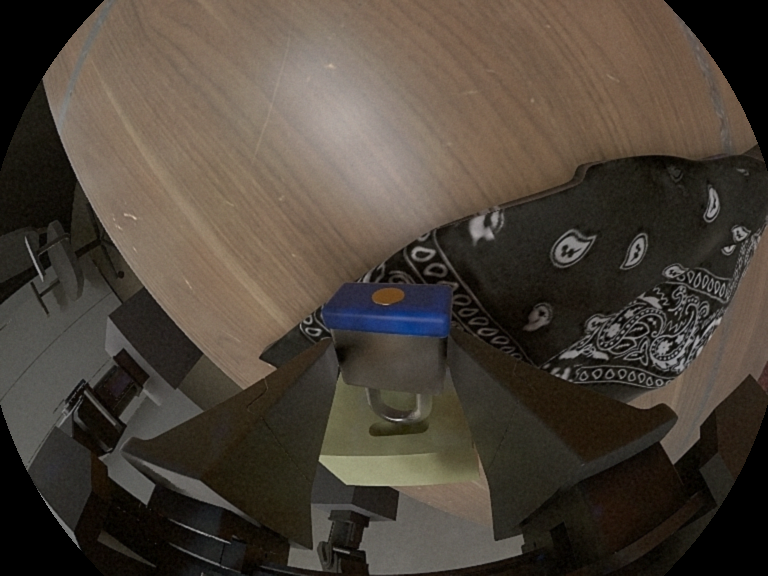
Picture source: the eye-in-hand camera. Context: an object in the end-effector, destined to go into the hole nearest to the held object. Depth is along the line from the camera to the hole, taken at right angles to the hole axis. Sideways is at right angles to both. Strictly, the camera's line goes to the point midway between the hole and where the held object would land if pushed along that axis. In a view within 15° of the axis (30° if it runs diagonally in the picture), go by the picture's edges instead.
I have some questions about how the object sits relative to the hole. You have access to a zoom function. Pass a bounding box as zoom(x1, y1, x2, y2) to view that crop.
zoom(240, 240, 500, 500)
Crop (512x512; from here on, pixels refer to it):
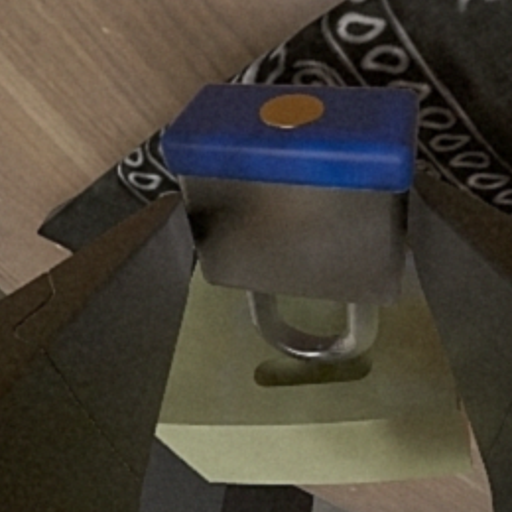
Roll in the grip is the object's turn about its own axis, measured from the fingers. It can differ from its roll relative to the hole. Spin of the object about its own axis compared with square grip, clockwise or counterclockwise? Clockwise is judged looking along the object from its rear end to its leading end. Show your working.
Across its leading end, its midline runs from (291, 353) to (342, 360)
Square in the fingers, that would run from (290, 358) to (342, 355)
So it's rolled about 15° clockwise
=> Clockwise
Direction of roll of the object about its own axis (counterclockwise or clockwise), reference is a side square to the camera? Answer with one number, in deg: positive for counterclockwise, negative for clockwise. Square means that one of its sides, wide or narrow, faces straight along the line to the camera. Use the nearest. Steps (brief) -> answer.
Across its leading end, its midline runs from (291, 353) to (342, 360)
Square to the camera, that would run from (290, 359) to (342, 354)
So it's rolled about 17° clockwise
=> -17
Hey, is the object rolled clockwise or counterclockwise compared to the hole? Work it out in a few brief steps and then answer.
Across its leading end, its midline runs from (291, 353) to (342, 360)
Matched to the hole, that would run from (290, 356) to (342, 357)
So it's rolled about 7° clockwise
=> Clockwise
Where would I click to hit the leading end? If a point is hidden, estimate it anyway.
(316, 357)
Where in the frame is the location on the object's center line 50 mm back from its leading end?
(301, 205)
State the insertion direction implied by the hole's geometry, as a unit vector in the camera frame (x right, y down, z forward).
[0.32, 0.84, 0.44]
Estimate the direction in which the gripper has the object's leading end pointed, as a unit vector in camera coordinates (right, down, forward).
[0.10, 0.88, 0.46]
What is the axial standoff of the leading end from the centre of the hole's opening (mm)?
5.7 mm
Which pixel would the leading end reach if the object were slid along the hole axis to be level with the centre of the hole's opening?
(322, 368)
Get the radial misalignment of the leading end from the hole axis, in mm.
3.1 mm
